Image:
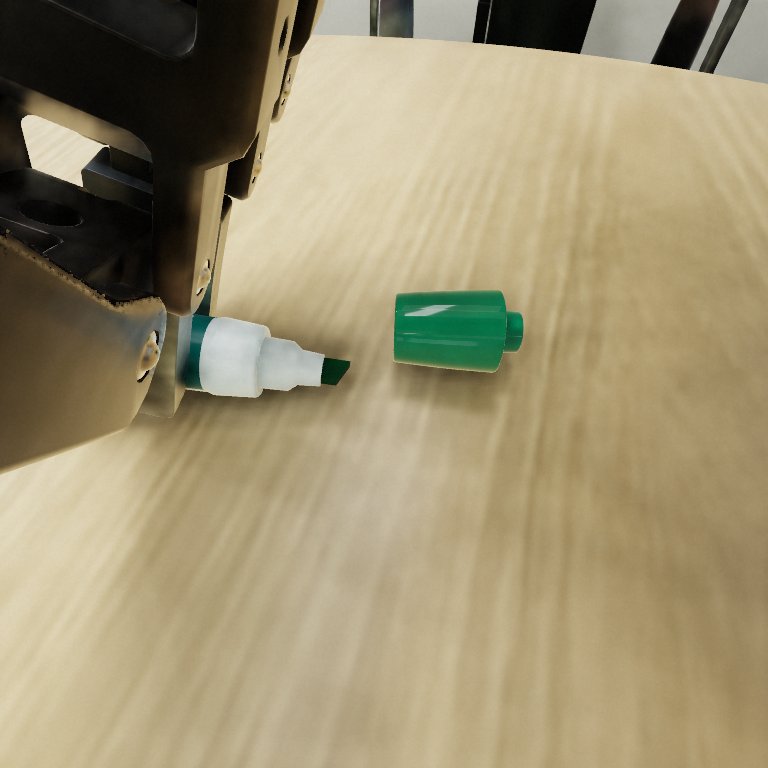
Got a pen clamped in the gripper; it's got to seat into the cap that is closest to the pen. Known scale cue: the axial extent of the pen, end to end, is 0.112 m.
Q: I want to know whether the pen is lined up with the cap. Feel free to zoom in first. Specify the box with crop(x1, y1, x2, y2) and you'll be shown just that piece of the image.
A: crop(220, 270, 470, 520)
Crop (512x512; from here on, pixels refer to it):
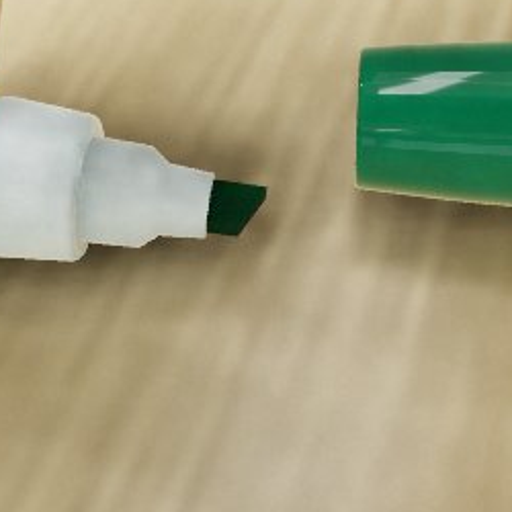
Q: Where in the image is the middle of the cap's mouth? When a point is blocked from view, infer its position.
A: (357, 118)
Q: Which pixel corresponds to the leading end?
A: (264, 205)
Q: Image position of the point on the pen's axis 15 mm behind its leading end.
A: (128, 186)
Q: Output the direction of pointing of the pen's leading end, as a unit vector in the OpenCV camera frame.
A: [0.99, 0.14, 0.09]
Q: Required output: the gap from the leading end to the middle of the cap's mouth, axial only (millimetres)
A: 9.9
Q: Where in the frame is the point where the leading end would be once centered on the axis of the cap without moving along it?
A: (269, 115)
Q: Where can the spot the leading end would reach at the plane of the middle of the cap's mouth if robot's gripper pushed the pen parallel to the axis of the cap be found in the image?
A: (353, 208)
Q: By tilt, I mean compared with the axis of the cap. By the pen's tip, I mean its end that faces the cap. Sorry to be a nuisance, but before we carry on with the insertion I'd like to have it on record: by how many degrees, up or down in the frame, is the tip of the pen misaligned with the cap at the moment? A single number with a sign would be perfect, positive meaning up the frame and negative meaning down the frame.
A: -6°
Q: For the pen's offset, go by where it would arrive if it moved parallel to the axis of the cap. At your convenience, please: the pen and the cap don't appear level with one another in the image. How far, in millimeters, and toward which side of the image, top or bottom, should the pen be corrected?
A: Toward the top, 10.0 mm
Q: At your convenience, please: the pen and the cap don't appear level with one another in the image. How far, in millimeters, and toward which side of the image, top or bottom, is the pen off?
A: Toward the bottom, 10.0 mm
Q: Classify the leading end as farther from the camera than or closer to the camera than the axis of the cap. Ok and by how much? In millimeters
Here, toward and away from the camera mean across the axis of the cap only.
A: Unclear from this view: somewhere between 7.0 mm closer and 11.0 mm farther. A closer look or another angle would help.
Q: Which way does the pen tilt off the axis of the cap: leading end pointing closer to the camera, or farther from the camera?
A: farther
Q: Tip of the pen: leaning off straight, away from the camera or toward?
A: Away
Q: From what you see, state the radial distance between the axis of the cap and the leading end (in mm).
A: 10.1
